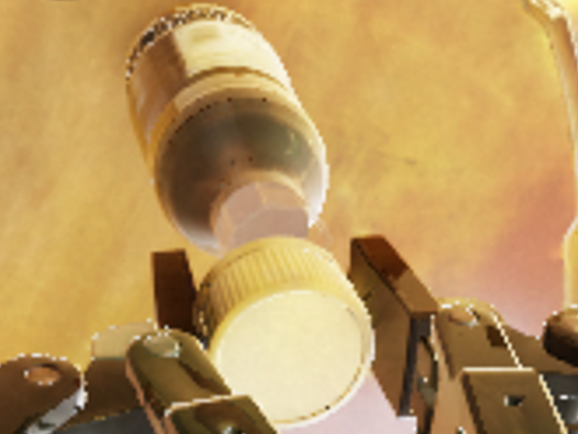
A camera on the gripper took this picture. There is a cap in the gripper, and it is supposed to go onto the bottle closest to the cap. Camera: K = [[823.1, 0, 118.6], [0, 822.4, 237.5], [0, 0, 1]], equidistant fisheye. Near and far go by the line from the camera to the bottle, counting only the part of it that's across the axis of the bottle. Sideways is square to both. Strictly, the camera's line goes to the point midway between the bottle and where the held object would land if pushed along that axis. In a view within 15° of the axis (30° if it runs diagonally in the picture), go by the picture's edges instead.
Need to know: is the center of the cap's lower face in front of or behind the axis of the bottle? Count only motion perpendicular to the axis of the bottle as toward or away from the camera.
in front

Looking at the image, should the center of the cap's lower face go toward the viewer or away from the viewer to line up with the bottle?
away

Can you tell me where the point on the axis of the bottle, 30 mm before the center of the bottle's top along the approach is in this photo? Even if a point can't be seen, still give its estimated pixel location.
(304, 312)

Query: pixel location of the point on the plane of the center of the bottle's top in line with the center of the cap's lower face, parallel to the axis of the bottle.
(244, 236)

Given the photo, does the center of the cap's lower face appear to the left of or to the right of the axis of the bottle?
left

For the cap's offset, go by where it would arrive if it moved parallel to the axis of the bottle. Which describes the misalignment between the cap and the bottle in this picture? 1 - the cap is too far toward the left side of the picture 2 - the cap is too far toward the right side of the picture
1

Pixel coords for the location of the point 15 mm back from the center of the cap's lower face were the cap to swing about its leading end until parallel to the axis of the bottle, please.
(286, 350)

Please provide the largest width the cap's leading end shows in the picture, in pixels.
162

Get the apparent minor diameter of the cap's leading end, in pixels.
139

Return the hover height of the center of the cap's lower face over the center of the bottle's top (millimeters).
37.5

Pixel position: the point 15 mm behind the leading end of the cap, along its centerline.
(287, 349)

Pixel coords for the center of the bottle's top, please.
(278, 253)

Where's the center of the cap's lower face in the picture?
(272, 311)
